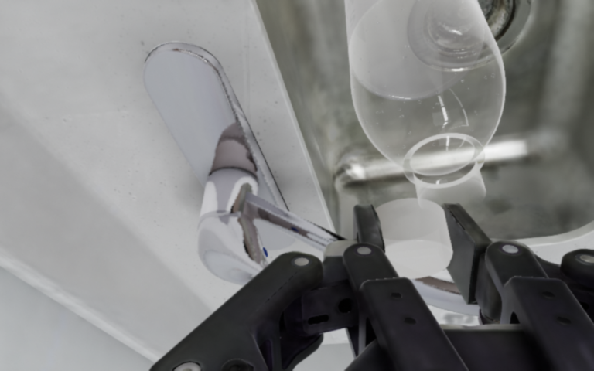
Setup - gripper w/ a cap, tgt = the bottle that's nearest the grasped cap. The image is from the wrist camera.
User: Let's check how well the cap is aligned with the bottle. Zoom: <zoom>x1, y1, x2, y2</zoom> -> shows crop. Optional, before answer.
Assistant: <zoom>240, 20, 560, 340</zoom>
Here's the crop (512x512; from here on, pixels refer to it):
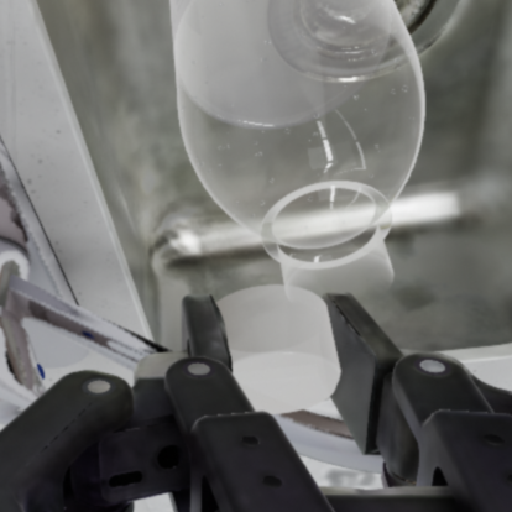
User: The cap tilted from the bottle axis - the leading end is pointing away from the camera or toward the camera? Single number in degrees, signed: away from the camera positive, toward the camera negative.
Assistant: -1
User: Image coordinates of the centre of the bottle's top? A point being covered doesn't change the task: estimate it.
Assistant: [326, 231]
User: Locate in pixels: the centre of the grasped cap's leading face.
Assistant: [264, 320]
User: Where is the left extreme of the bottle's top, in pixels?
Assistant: [261, 243]
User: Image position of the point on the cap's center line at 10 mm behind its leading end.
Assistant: [270, 356]
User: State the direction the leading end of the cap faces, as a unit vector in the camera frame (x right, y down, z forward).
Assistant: [0.03, -0.79, 0.61]
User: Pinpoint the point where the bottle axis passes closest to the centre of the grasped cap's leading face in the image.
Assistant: [346, 316]
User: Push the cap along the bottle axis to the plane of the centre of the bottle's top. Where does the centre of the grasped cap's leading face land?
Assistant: [251, 236]
